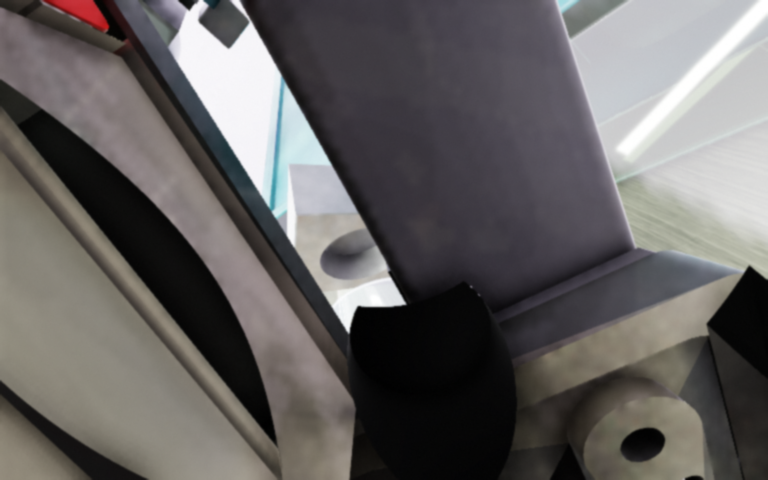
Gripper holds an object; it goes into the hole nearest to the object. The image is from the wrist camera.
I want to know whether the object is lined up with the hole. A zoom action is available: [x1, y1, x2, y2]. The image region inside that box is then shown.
[250, 140, 480, 370]
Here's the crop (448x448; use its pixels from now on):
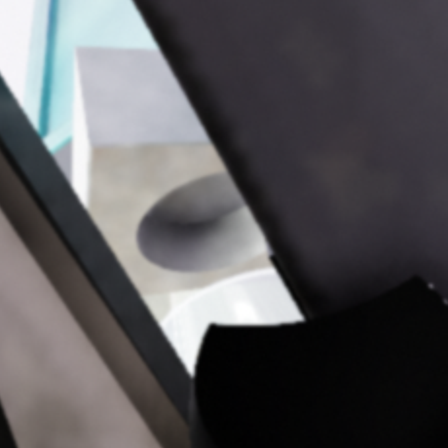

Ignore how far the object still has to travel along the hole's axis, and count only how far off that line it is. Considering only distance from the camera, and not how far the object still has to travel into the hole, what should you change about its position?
Move it farther from the camera

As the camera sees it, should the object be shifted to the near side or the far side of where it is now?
the far side
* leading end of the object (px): (247,320)
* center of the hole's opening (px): (220,226)
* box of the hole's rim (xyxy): [137, 169, 299, 272]
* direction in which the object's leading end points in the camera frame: [-0.28, -0.75, 0.60]
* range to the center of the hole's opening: 13.9 cm
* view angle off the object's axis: 64.8 deg
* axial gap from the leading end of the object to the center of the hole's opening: 30.0 mm
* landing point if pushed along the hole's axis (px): (213,207)
